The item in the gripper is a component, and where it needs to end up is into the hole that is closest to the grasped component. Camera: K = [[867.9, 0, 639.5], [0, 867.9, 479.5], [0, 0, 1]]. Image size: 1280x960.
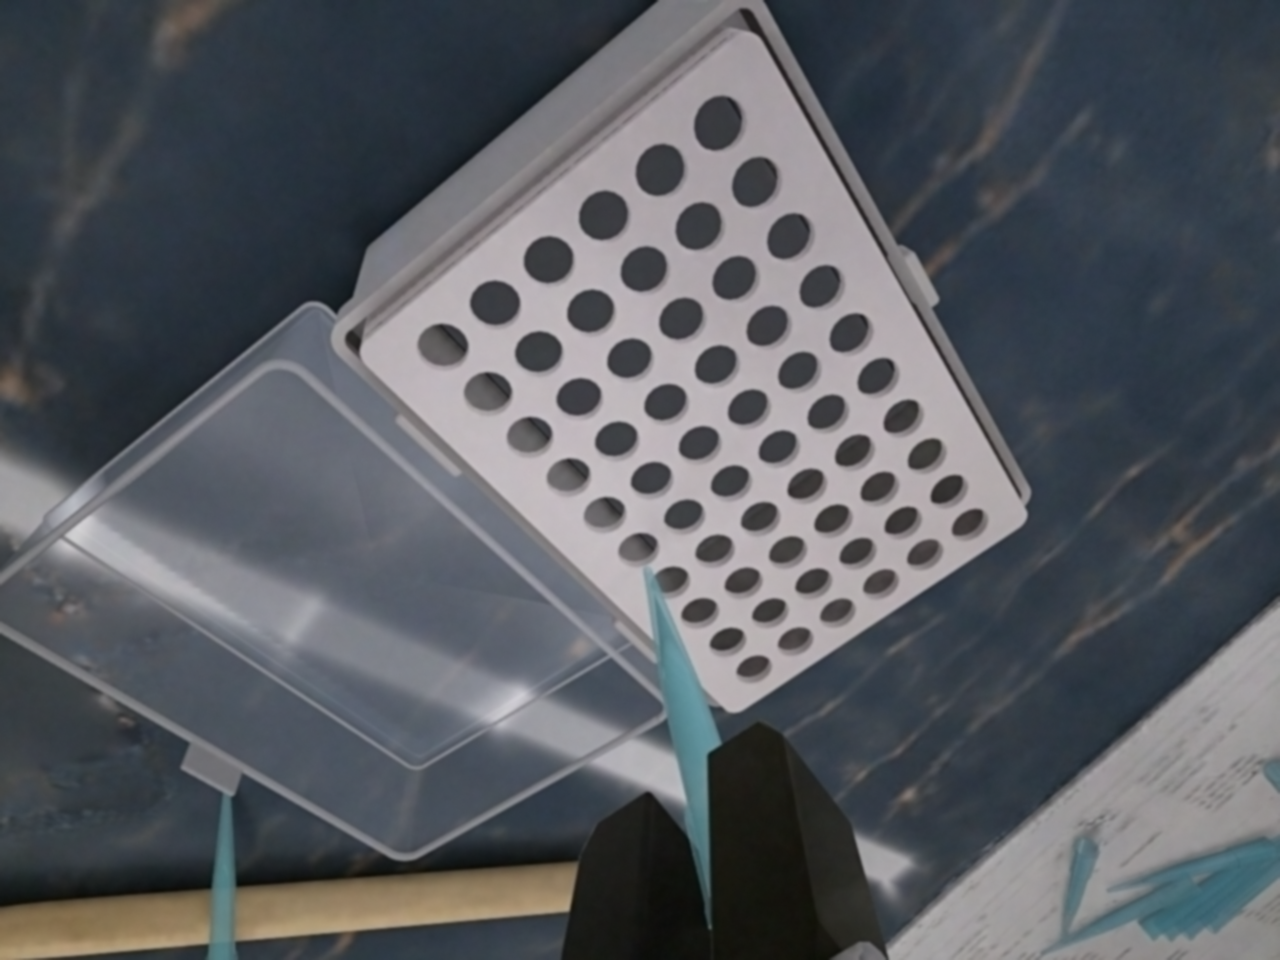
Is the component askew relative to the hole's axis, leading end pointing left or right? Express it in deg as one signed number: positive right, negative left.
1.5
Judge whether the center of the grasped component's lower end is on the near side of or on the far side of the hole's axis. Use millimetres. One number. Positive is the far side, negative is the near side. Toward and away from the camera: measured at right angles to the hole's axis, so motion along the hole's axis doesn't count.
2
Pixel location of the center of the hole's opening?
[639, 550]
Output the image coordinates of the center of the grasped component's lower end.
[647, 569]
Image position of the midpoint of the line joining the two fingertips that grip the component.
[713, 809]
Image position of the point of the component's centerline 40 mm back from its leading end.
[694, 733]
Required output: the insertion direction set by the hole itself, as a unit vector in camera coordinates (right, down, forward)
[-0.19, -0.50, 0.84]
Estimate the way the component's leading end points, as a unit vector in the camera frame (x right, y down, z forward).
[-0.16, -0.51, 0.85]
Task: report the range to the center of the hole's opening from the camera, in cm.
16.2 cm
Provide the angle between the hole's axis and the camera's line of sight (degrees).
36.9 degrees
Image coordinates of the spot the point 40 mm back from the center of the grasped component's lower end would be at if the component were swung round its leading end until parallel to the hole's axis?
[701, 732]
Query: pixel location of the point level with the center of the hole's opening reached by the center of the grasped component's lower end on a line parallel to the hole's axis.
[643, 557]
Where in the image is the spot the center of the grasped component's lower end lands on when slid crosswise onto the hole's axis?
[643, 562]
